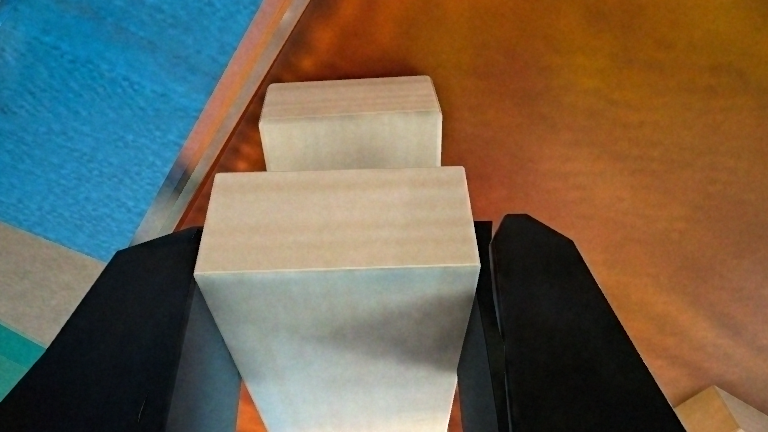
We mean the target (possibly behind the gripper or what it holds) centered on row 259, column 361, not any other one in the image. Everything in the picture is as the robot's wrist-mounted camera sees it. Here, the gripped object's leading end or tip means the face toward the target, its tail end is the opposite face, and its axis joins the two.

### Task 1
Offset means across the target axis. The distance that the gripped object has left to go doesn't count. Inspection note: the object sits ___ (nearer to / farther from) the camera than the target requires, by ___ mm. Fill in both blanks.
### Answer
Nearer to, 8 mm

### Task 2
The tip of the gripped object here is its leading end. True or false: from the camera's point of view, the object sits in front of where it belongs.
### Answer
True

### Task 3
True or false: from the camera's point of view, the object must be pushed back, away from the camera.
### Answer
True

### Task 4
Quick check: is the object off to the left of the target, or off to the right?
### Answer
It's off to the left.

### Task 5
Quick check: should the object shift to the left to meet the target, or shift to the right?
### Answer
It should shift to the right.

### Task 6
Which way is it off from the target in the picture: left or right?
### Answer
Left

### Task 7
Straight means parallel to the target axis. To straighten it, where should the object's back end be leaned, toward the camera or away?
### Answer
It should be leaned toward the camera.

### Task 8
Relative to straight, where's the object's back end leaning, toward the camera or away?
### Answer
It's leaning away from the camera.

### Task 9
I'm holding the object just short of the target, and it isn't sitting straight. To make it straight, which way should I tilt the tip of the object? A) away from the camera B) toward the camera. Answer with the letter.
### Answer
A
